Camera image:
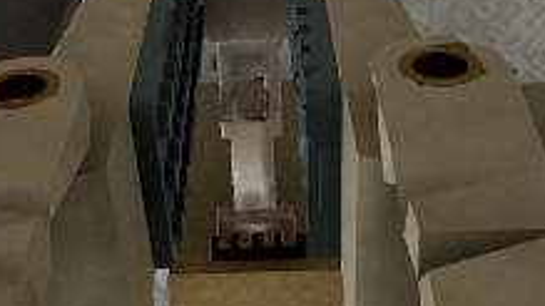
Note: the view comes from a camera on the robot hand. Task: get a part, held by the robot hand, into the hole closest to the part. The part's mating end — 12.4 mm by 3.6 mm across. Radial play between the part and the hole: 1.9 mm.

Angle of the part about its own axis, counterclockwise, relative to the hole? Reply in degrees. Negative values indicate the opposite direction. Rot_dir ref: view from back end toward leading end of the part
0
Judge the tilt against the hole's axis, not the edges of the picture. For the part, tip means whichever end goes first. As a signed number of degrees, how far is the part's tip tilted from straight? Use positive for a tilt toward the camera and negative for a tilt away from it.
+6°
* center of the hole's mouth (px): [257, 247]
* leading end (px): [256, 243]
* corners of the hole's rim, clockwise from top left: [210, 235], [305, 232], [307, 259], [208, 261]
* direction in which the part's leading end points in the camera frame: [0.04, 0.90, 0.43]
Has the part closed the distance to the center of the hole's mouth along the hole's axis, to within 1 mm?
yes
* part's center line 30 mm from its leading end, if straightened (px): [251, 78]
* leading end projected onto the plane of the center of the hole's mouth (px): [257, 247]
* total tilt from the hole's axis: 6°
